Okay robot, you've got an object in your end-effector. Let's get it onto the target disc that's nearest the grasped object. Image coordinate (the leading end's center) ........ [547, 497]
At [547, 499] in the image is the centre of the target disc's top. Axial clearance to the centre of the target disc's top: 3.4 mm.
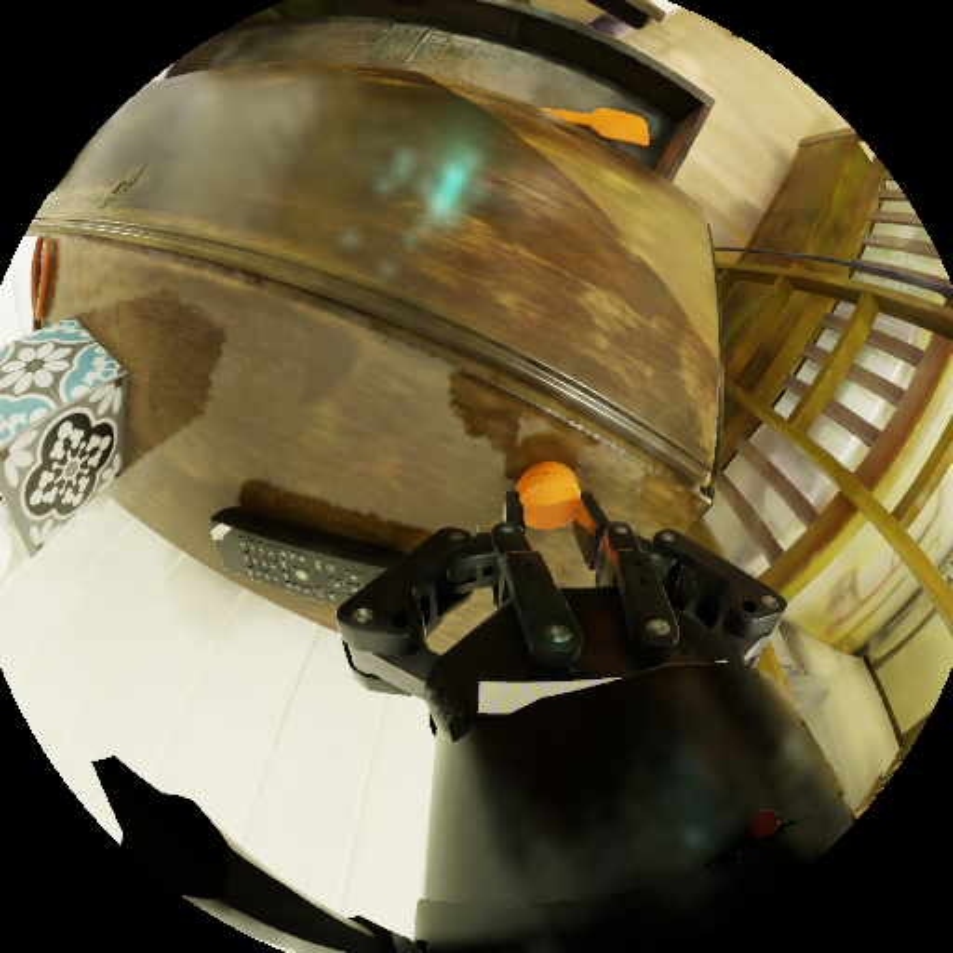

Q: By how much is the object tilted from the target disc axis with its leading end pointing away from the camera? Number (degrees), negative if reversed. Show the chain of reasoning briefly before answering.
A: Leading end at [547, 497]
10 mm back along its center line: [550, 512]
If it were straight, that would be at [549, 510]
The difference has a component of 2.5 px further from the camera
At about 1.7 px/mm, that's 2.5 / 1.7 = 1.5 mm
Its back end leans asin(1.5 / 10) = 9° that way, so its leading end points nearer to the camera
=> -9

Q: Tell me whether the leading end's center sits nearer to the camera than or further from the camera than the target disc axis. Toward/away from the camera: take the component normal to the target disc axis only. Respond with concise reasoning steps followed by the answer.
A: Leading end at [547, 497], target disc at [547, 499]
Gap along the axis ≈ 3.4 mm
Pushed straight on, it lands at [547, 493]
Its miss has a component of 6.1 px nearer to the camera
Scale that way ≈ 1.64 px/mm
Offset = 6.1 / 1.64 = 3.7 mm
=> Nearer
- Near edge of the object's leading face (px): [543, 472]
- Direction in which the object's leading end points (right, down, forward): [0.05, -0.64, 0.77]
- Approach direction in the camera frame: [0.07, -0.52, 0.85]
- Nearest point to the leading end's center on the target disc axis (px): [548, 503]
